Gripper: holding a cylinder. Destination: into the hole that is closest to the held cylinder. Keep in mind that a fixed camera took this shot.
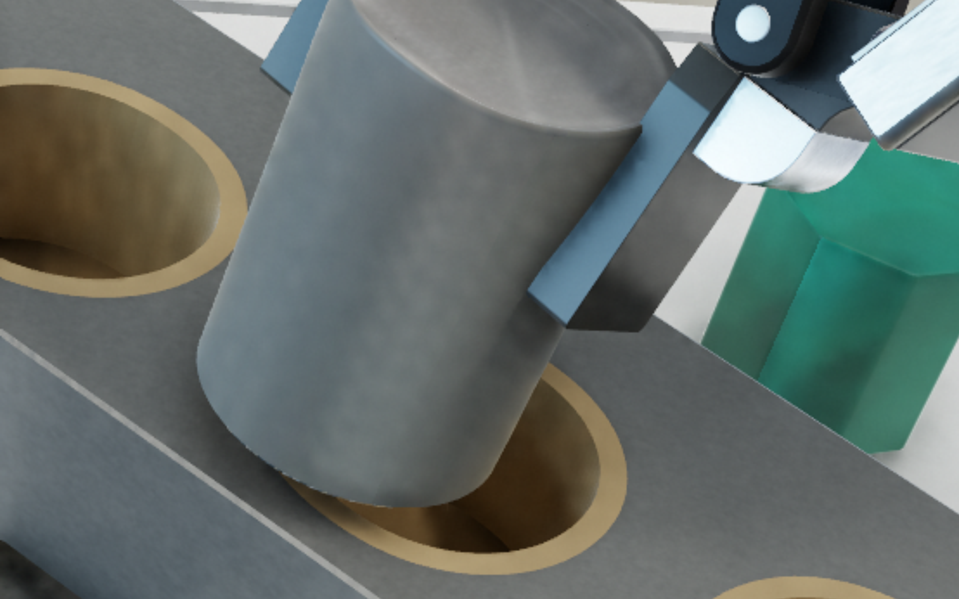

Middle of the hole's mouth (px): (443, 437)
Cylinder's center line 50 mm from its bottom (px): (481, 102)
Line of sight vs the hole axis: 50°
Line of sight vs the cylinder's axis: 55°
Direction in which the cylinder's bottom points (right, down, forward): [-0.37, 0.76, 0.53]
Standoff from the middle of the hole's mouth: 4.6 mm
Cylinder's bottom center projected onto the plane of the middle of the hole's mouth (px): (339, 427)
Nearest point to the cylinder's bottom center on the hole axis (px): (452, 412)
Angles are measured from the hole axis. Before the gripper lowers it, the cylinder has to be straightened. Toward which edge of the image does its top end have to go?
Left
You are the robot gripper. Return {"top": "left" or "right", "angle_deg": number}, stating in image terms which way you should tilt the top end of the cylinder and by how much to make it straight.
{"top": "left", "angle_deg": 5}
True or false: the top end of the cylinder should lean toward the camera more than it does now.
True
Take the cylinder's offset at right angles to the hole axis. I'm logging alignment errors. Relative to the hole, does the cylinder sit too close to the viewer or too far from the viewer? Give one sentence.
It sits too close to the viewer.
